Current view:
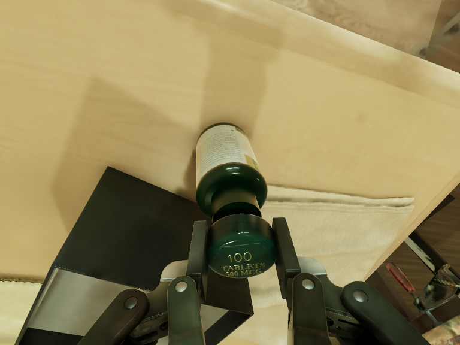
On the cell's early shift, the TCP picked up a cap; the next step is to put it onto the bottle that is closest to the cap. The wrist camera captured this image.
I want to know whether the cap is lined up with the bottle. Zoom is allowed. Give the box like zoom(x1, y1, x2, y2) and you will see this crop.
zoom(180, 170, 290, 280)
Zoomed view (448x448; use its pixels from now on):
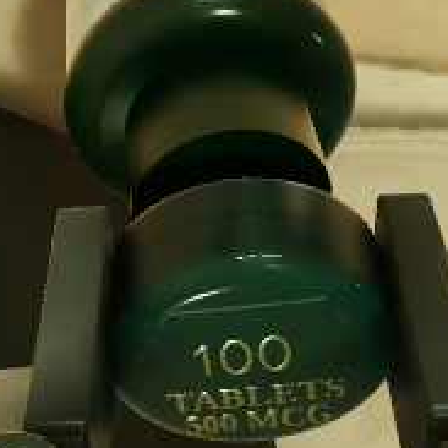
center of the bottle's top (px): (232, 207)
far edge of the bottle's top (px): (245, 275)
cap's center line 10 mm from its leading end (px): (249, 330)
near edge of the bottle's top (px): (217, 131)
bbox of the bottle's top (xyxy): [131, 129, 332, 277]
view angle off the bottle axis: 46°
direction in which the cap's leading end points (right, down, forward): [-0.04, -0.58, 0.81]
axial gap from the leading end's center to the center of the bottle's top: 9.9 mm
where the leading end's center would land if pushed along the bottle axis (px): (234, 221)
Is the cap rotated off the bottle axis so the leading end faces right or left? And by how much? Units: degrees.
4° right
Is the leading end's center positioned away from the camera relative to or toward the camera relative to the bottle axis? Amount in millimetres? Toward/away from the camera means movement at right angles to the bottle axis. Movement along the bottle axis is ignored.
3.0 mm away
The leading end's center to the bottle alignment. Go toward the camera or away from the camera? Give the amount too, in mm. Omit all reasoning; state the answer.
3.0 mm toward
